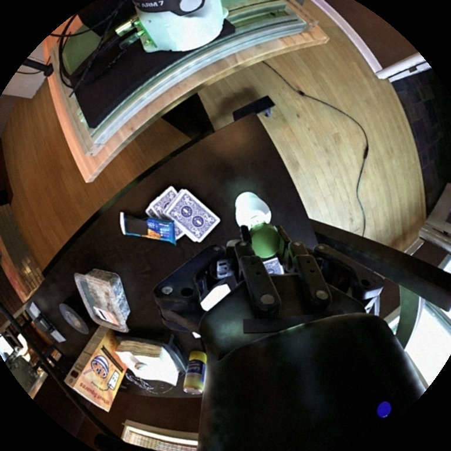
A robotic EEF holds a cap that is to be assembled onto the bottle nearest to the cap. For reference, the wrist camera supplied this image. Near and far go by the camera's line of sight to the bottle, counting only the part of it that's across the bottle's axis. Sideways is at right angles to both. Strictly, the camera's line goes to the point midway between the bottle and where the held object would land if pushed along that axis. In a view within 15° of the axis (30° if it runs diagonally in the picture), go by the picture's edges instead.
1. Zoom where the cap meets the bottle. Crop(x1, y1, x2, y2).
crop(210, 180, 310, 280)
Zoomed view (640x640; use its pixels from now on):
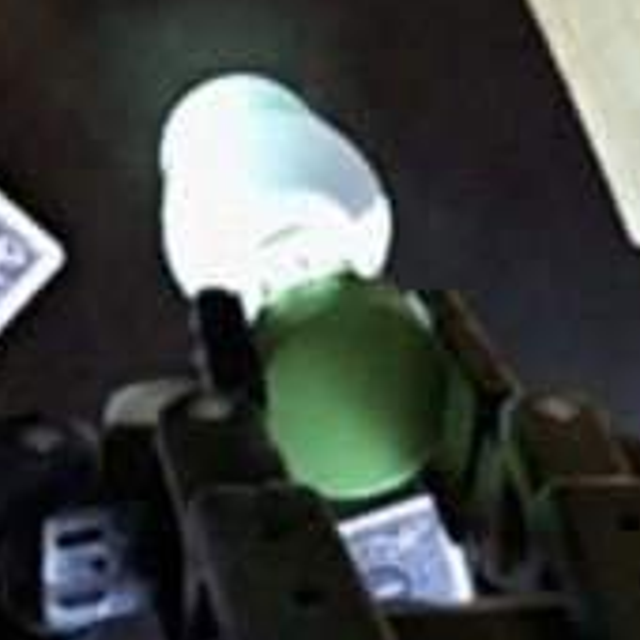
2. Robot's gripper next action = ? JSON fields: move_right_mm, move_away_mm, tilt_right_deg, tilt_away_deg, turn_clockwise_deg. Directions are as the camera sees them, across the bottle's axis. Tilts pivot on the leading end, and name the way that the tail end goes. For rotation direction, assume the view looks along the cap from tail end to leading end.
{"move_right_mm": 0.8, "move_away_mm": 4.2, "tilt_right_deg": 0, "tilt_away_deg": 0, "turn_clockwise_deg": 0}
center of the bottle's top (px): (324, 330)
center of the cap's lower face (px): (333, 363)
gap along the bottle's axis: 24 mm
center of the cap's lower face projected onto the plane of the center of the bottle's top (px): (310, 310)
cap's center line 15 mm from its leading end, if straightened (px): (352, 405)
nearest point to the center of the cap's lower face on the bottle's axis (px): (349, 386)
